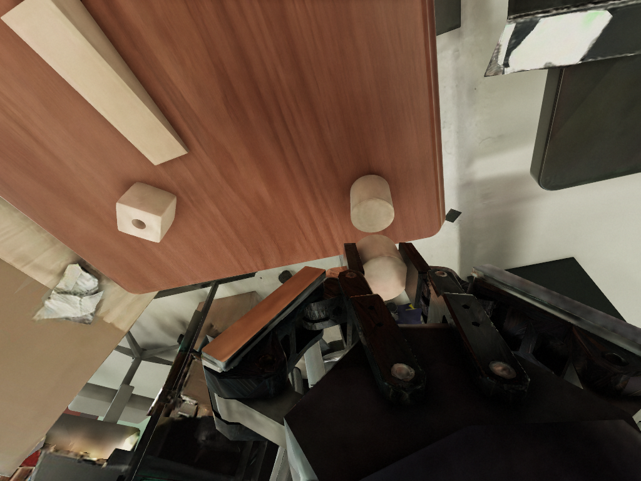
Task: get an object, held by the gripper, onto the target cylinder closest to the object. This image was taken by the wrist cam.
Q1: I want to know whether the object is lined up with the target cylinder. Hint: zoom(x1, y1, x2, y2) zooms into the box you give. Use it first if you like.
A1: zoom(330, 160, 470, 300)
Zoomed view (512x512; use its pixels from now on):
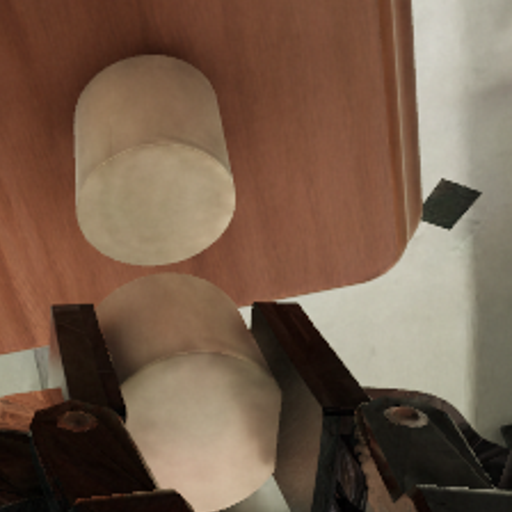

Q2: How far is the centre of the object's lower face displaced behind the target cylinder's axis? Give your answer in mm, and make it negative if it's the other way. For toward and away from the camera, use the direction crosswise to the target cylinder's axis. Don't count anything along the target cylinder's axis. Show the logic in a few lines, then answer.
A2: Leading end at (162, 347), target cylinder at (155, 209)
Gap along the axis ≈ 23.3 mm
Pushed straight on, it lands at (151, 259)
Its miss has a component of 49.2 px away from the viewer
Scale that way ≈ 4.06 px/mm
Offset = 49.2 / 4.06 = 12.1 mm
Answer: 12.1

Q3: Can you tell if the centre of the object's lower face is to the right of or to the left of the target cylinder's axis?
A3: Left

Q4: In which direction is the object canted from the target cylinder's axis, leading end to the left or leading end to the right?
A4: Left

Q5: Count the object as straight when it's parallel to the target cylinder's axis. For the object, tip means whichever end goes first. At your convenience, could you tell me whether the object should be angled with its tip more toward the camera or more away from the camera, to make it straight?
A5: Toward

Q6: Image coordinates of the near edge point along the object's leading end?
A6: (149, 273)

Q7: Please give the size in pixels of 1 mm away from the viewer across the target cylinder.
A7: 4.2

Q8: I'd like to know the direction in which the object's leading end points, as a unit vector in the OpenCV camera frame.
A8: [0.00, -0.41, 0.91]

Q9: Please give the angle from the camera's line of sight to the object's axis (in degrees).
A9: 29°

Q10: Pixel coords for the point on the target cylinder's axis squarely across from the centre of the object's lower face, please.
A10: (166, 297)
